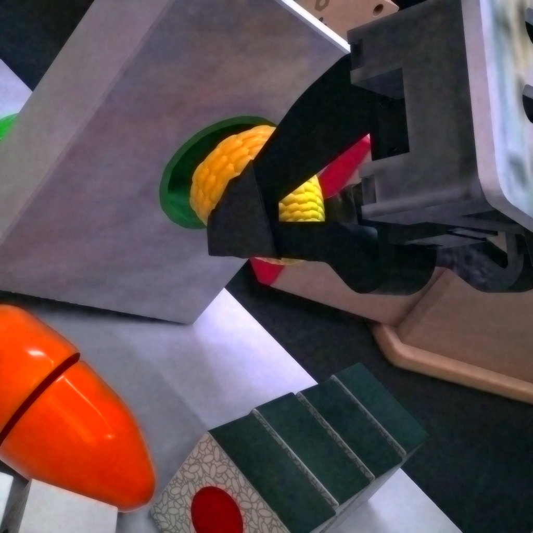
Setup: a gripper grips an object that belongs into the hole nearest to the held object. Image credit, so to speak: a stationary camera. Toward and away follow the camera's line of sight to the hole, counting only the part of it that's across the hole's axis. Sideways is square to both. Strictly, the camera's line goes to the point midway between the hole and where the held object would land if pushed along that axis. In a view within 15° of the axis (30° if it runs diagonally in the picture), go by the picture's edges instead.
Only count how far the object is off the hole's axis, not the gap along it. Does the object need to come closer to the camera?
No.
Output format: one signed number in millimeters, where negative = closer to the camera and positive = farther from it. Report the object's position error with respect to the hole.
-2.3
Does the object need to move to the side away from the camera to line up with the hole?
Yes
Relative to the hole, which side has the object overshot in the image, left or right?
Right
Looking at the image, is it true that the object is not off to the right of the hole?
No
